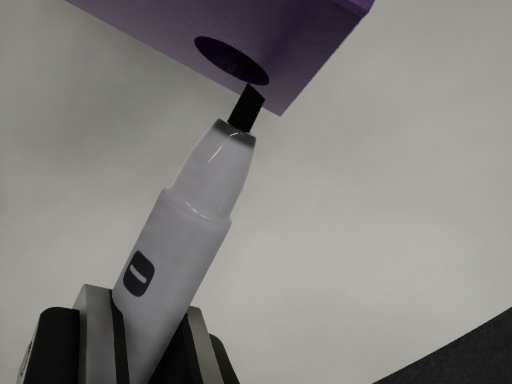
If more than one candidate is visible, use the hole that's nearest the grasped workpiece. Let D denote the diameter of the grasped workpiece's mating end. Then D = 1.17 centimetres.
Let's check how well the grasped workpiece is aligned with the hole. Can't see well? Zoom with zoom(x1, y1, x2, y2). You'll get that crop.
zoom(140, 0, 400, 260)
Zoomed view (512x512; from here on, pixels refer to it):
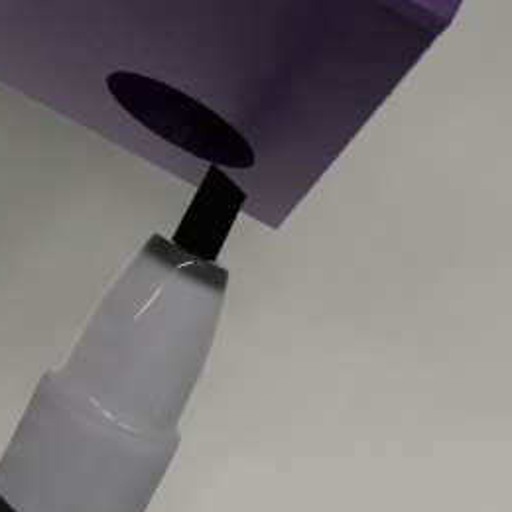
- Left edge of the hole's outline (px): [106, 80]
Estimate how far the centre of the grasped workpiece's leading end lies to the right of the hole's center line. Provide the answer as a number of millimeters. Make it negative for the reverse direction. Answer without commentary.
+6.7
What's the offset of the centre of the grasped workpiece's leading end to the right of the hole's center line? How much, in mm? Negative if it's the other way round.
+6.7
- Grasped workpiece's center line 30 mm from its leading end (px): [101, 429]
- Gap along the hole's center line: 2.1 mm
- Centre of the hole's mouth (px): [181, 123]
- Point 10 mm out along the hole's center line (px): [134, 211]
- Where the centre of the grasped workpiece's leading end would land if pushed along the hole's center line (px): [242, 154]
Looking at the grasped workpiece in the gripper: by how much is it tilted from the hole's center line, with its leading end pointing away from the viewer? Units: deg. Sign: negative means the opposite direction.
-15
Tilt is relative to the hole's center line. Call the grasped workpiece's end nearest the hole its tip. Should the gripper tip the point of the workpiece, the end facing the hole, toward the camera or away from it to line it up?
Away from it
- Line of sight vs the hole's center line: 73 deg
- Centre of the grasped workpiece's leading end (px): [232, 173]
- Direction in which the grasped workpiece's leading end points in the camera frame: [0.46, -0.86, -0.21]
